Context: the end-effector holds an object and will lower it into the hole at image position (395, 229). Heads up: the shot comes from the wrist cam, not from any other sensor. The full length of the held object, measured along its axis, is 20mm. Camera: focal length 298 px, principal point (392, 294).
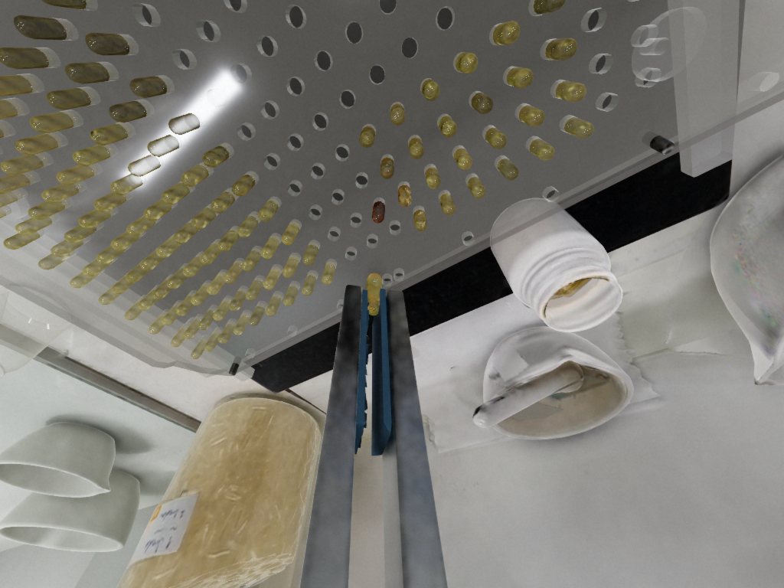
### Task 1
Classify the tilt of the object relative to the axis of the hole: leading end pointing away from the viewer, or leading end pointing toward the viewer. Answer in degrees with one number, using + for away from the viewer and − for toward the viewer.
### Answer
-12

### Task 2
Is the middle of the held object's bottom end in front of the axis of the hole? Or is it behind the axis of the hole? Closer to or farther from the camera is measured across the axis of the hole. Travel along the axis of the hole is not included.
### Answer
in front

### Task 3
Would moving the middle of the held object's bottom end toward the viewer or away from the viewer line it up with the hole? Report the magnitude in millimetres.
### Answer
5 mm away

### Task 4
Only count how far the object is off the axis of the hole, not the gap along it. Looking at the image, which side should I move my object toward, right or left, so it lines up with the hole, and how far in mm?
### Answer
Right, 9 mm

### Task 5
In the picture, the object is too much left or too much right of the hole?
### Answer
Too much left

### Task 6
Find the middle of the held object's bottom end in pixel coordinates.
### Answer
(374, 274)

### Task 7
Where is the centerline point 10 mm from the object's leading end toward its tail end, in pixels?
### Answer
(373, 294)

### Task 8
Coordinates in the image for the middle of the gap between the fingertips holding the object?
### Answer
(371, 307)

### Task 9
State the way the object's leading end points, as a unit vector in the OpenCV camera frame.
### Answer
[-0.01, -0.78, 0.62]

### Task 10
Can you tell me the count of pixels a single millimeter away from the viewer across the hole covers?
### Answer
1.7

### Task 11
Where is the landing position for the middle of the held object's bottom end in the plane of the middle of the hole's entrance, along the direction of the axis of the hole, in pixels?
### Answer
(379, 221)

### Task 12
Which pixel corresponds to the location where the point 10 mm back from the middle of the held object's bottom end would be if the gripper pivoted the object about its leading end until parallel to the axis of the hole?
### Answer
(373, 290)
